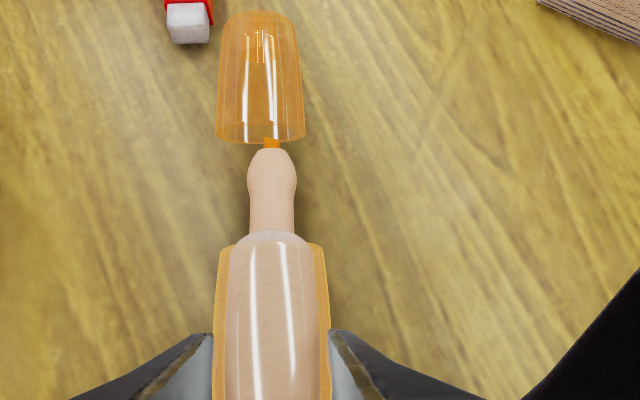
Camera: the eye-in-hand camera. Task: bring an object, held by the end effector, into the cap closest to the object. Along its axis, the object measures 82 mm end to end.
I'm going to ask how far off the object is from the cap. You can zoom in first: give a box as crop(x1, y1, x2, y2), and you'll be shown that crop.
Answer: crop(160, 60, 390, 290)
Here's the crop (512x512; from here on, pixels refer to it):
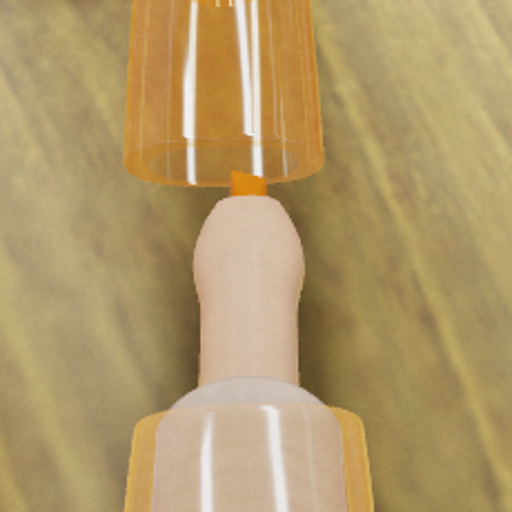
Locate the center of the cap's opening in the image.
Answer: (223, 164)
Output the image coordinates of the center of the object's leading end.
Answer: (248, 171)
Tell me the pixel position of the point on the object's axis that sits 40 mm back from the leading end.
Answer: (250, 485)
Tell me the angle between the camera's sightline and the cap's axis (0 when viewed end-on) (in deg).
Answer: 67°
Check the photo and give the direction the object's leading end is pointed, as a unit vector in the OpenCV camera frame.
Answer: [-0.04, -0.90, 0.44]
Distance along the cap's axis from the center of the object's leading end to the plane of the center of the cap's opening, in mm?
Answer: 3 mm
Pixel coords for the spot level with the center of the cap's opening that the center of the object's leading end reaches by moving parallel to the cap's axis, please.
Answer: (247, 150)
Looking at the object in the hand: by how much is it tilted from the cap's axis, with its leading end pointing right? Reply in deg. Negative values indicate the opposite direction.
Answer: +1
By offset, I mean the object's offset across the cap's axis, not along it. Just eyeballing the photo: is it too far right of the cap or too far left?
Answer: It's too far right.
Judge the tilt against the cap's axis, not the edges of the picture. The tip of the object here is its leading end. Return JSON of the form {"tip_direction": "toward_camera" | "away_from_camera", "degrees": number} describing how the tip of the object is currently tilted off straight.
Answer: {"tip_direction": "away_from_camera", "degrees": 10}
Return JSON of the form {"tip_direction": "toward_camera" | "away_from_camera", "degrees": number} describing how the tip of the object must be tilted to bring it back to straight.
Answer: {"tip_direction": "toward_camera", "degrees": 10}
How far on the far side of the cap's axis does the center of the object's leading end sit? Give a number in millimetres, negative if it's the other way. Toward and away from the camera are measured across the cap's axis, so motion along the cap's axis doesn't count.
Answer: -4
